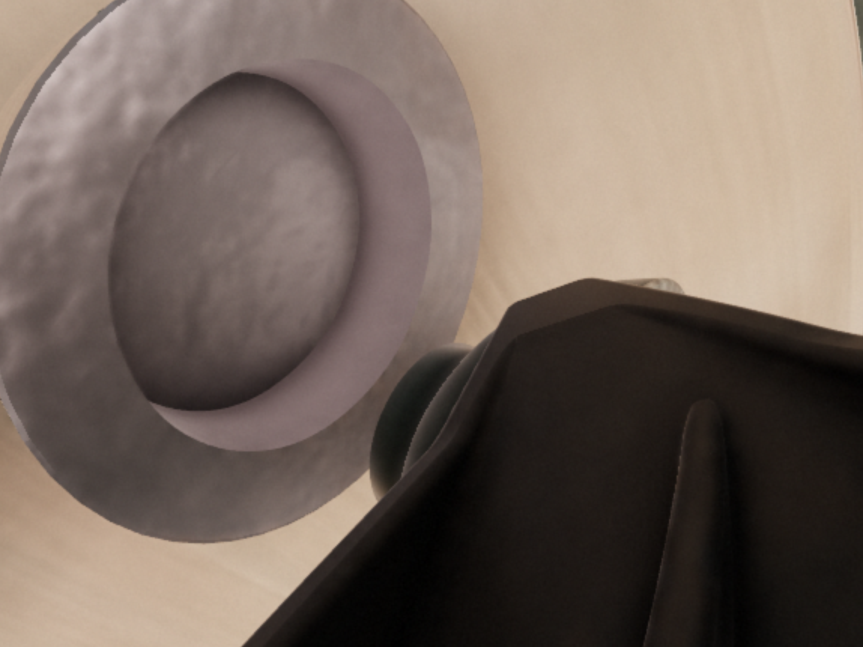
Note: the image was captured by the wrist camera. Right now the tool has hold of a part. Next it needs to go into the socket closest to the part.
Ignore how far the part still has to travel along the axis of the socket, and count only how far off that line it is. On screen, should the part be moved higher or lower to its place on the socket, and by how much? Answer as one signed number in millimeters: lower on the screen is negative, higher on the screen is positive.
+19.0 mm
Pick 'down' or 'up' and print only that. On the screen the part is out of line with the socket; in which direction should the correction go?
up
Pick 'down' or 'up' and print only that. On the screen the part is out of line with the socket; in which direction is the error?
down
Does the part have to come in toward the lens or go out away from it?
in
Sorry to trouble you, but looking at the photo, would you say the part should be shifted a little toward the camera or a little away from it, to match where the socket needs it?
toward
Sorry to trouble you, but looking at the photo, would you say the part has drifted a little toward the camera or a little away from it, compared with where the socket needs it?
away
